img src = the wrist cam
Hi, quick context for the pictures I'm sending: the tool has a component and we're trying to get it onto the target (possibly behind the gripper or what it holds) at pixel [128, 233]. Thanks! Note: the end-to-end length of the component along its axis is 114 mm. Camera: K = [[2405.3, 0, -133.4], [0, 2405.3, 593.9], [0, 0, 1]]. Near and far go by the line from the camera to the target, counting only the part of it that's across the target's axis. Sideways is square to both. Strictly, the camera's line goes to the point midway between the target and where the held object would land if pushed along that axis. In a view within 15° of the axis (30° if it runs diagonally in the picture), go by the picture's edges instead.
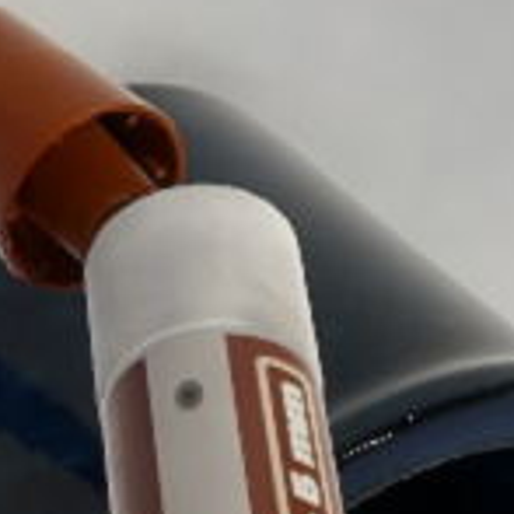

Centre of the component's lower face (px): (191, 263)
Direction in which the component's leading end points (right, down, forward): [-0.01, -0.77, 0.63]
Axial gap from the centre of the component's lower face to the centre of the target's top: 6.8 mm
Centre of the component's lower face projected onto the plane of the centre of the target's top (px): (147, 222)
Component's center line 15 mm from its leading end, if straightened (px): (293, 361)
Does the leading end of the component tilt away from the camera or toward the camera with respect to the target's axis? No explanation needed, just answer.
Away
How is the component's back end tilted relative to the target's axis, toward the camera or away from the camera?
Toward
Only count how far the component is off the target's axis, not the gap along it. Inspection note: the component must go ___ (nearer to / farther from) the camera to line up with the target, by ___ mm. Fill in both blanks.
Nearer to, 0.8 mm
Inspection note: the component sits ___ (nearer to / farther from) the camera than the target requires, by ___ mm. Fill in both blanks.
Farther from, 0.8 mm
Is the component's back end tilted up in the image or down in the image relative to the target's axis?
Down
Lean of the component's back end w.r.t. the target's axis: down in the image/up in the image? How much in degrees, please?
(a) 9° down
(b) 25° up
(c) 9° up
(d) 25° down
d
